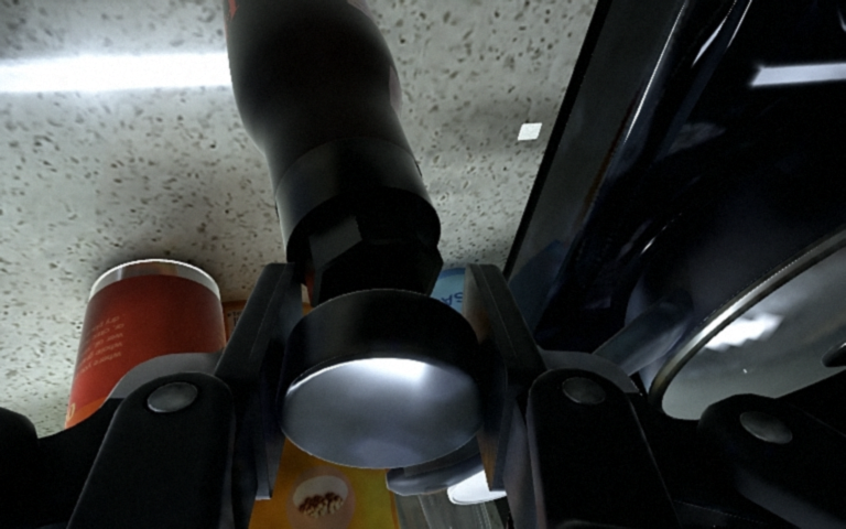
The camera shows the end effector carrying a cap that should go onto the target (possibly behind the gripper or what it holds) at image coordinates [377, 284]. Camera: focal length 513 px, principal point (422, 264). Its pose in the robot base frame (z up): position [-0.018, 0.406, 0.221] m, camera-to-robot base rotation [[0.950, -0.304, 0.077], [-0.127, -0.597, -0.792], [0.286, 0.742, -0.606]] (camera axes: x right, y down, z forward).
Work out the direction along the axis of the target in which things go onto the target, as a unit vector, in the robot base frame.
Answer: [0.00, 0.00, -1.00]

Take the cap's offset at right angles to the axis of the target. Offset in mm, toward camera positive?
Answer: 3 mm

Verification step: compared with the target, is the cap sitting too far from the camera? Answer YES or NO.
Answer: NO

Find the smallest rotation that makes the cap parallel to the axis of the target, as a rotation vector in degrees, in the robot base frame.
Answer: [11, 12, 0]

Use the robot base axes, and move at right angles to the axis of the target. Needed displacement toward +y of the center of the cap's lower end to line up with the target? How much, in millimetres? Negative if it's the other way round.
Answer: -3

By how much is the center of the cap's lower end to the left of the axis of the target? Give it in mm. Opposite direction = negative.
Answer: 3

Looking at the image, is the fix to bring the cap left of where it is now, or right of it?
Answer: The fix is to bring it right.

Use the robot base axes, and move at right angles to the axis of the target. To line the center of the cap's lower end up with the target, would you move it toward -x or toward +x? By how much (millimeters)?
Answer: +x, 2 mm

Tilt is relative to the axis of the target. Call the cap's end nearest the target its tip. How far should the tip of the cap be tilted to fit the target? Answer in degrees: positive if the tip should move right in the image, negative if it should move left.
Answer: -12.1°

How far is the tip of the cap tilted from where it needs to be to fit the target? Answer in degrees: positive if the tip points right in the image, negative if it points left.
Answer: +12.1°

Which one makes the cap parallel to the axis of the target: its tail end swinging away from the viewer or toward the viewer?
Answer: Away

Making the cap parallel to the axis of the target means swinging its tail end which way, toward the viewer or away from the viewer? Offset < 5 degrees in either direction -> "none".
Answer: Away
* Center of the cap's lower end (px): (383, 354)
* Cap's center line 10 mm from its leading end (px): (383, 405)
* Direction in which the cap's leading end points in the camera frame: [-0.06, -0.66, 0.75]
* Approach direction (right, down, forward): [-0.29, -0.74, 0.61]
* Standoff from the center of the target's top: 17 mm
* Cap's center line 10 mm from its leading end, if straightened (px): (398, 408)
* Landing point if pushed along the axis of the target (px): (362, 278)
